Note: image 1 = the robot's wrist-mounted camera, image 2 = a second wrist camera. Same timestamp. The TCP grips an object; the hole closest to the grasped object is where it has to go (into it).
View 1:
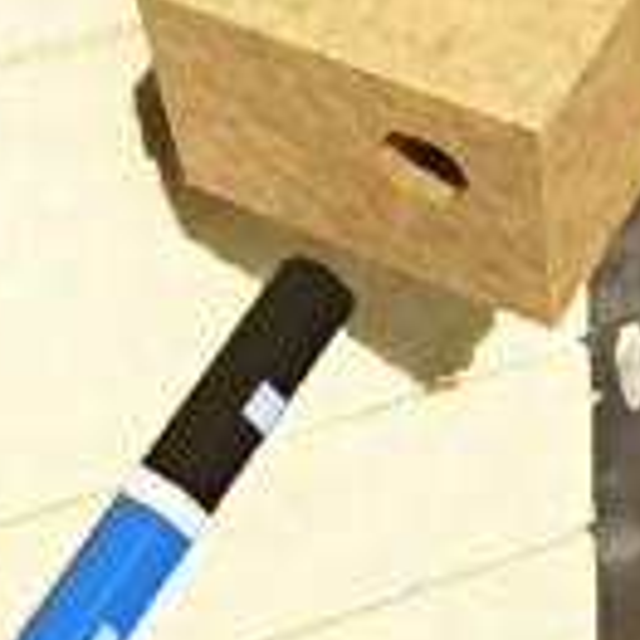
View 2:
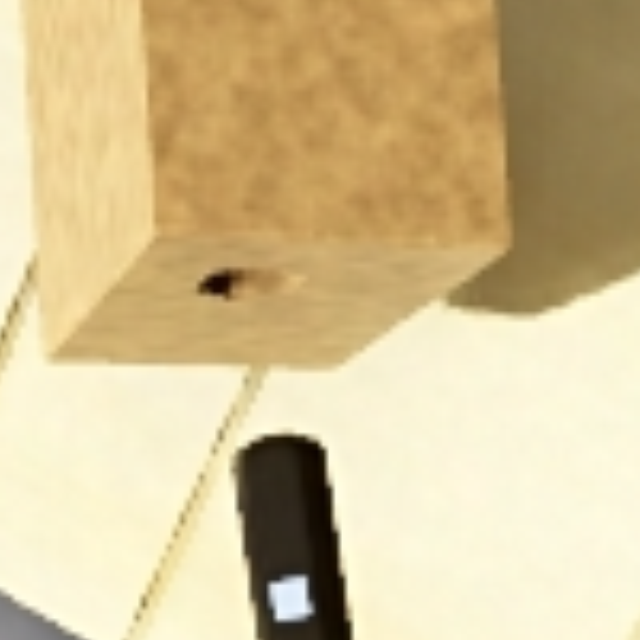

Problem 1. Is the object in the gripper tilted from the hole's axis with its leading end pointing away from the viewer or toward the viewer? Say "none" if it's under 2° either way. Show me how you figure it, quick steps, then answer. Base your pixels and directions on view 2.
If it were straight, the object would be seen about 79° from end-on
It's seen about 84° from end-on
Its tail end leans 84 - 79 = 5° away from the viewer, so its leading end points toward the viewer
Answer: toward
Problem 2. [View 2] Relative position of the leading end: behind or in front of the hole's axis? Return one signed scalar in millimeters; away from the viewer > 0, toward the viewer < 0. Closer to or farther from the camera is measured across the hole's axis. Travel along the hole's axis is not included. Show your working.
View 2: leading end at (274, 434), hole at (250, 283)
View 1: leading end at (325, 272), hole at (421, 168)
Let g be the gap along the axis, d the offset away from view 2's camera, and s the offset to the right in view 2
s ≈ 1.2 mm
In view 2 it looks 12.1 mm out along the axis: 0.96 g + 0.27 d = 12.1
In view 1 it looks -1.8 mm across the axis (right is positive): -0.73 d + 0.68 s = -1.8
Solving: g = 11.6 mm, d = 3.6 mm
Answer: +3.6
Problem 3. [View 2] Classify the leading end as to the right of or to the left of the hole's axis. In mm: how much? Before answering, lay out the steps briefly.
Leading end at (274, 434), hole at (250, 283)
Gap along the axis ≈ 11.6 mm
Pushed straight in, it lands at (265, 294)
Its miss has a component of 14.9 px to the right
Scale that way ≈ 12.35 px/mm
Offset = 14.9 / 12.35 = 1.2 mm
Answer: right, 1.2 mm
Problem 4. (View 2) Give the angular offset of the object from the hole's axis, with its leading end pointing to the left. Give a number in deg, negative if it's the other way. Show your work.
Leading end at (274, 434)
10 mm back along its center line: (292, 556)
If it were straight, that would be at (282, 556)
The difference has a component of 10.7 px to the right
At about 12.21 px/mm, that's 10.7 / 12.21 = 0.9 mm
Its tail end leans asin(0.9 / 10) = 5° that way, so its leading end points to the left
Answer: +5
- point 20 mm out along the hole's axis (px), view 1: (301, 346)
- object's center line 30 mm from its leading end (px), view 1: (121, 566)
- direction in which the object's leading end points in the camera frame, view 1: [0.56, -0.77, 0.31]
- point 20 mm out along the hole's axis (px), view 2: (265, 531)
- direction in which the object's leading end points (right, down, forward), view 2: [-0.15, -0.99, -0.07]
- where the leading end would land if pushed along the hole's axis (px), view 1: (393, 173)
